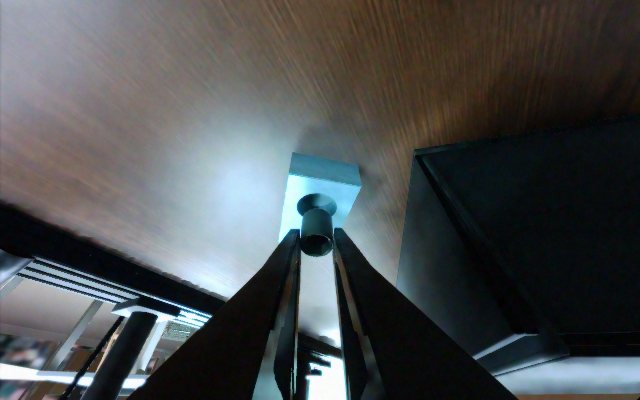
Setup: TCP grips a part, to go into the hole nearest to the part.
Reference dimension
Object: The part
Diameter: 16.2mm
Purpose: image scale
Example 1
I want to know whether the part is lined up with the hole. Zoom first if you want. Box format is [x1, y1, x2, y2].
[250, 180, 350, 280]
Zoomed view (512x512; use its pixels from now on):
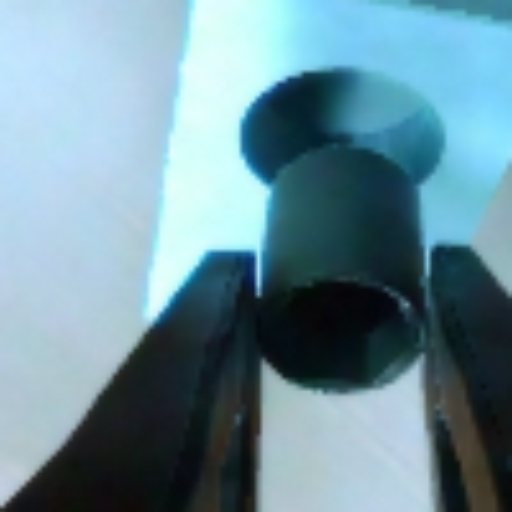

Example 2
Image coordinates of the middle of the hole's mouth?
(342, 143)

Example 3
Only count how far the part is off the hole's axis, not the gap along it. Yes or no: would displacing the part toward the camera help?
Yes

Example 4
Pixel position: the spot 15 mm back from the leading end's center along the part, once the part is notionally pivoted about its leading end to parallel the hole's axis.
(341, 327)

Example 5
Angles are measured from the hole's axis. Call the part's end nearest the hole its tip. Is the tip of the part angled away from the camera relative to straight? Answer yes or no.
yes

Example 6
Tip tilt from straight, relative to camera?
13° away from the camera.

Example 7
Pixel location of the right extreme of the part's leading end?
(421, 207)

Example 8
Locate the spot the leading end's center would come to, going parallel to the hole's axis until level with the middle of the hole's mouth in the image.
(345, 175)

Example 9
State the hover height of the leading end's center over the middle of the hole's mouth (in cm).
0.42 cm

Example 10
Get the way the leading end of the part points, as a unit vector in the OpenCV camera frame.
[0.00, -0.54, 0.84]

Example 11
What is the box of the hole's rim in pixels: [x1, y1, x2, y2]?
[239, 67, 445, 209]

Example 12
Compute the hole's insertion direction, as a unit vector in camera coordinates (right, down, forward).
[0.01, -0.71, 0.71]

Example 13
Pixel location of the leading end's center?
(344, 205)

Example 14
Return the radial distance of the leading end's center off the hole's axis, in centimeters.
0.50 cm

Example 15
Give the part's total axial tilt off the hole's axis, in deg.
13°
